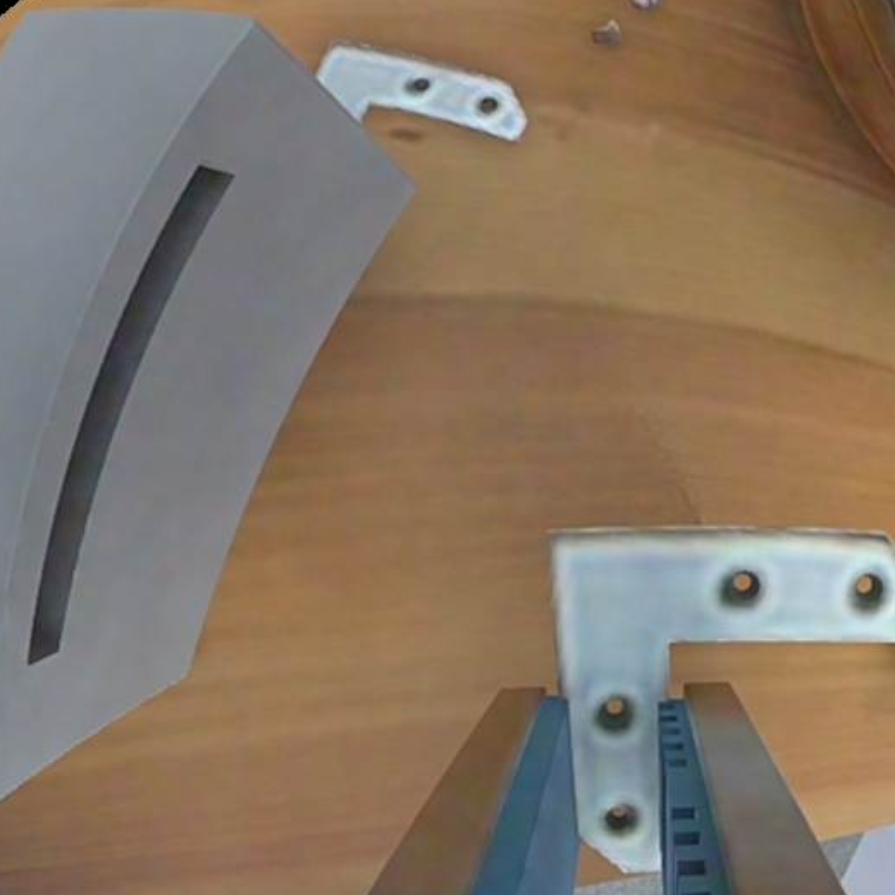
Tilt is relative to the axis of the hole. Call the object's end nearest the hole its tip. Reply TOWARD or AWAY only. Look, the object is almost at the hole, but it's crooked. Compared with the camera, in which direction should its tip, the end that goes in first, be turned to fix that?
AWAY
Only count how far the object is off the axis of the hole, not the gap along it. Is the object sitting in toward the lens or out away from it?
out
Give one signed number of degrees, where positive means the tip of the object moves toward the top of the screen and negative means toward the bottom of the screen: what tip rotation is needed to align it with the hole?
-10
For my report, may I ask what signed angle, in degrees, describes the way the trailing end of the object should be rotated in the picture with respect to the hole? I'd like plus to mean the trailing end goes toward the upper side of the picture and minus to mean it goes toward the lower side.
+10°
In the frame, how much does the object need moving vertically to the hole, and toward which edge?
12.7 mm, toward the bottom edge
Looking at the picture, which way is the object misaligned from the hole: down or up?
Up
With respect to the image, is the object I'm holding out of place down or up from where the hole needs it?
up
